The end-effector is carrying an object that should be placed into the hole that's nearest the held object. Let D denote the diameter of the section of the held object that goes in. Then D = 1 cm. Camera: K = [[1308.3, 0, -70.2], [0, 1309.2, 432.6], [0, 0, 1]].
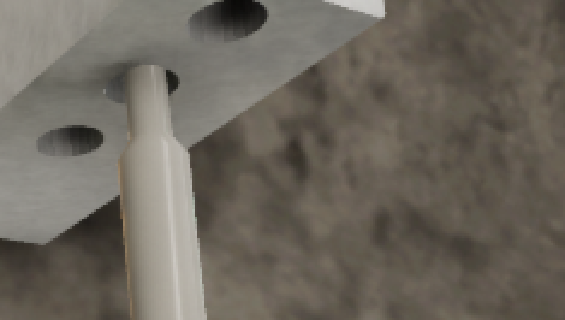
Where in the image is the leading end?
[144, 75]

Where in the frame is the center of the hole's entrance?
[141, 86]

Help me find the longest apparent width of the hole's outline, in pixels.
76 px

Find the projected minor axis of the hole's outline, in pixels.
36 px

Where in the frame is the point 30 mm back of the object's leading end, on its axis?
[163, 272]

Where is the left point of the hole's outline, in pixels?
[104, 92]

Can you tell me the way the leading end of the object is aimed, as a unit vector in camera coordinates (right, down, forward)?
[-0.05, -0.97, 0.23]

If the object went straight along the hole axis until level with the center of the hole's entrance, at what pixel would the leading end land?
[143, 65]

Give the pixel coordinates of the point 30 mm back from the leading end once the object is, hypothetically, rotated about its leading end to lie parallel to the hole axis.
[165, 270]

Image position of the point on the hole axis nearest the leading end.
[142, 96]

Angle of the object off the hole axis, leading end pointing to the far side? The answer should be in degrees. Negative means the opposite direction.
-1

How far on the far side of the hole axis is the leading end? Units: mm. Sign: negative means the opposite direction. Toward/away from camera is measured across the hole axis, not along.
-6.2

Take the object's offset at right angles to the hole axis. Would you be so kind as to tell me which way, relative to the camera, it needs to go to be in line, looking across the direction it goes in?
Away from the camera
